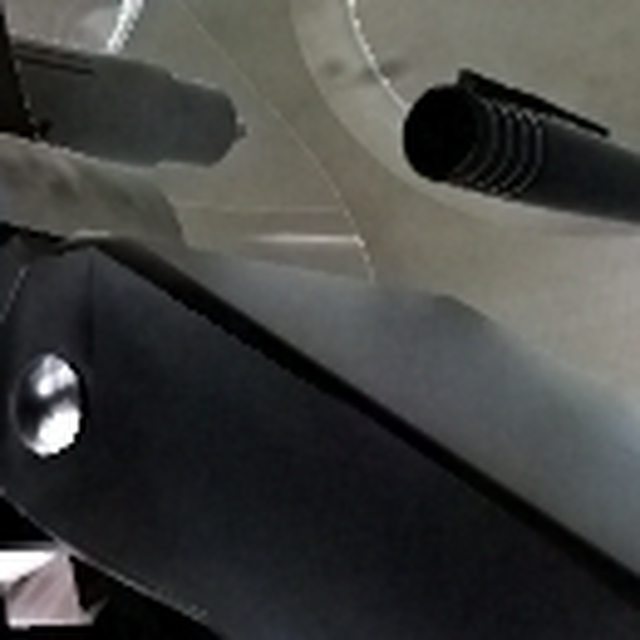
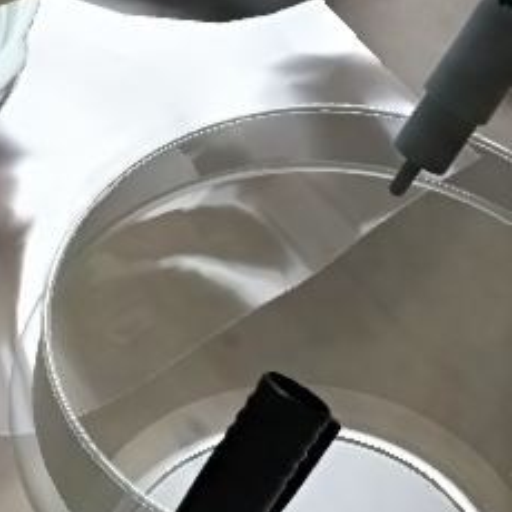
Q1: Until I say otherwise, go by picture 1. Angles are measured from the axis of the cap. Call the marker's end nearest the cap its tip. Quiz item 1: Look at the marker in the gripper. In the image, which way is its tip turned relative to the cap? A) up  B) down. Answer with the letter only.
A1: A
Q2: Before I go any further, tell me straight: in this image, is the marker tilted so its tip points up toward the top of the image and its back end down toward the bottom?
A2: Yes
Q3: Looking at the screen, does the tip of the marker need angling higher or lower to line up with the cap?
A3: Lower
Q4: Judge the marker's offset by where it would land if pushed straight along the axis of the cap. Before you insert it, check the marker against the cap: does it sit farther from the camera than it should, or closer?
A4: Closer
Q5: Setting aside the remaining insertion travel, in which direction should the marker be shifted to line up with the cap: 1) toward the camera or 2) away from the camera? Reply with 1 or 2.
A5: 2
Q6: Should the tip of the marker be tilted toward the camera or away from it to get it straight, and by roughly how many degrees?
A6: Toward the camera, 9.7°
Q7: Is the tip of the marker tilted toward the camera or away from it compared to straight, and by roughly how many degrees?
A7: Away from the camera, 9.7°
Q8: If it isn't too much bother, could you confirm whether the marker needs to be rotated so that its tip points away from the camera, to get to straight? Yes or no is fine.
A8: No
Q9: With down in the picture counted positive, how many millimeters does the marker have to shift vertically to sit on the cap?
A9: -6 mm
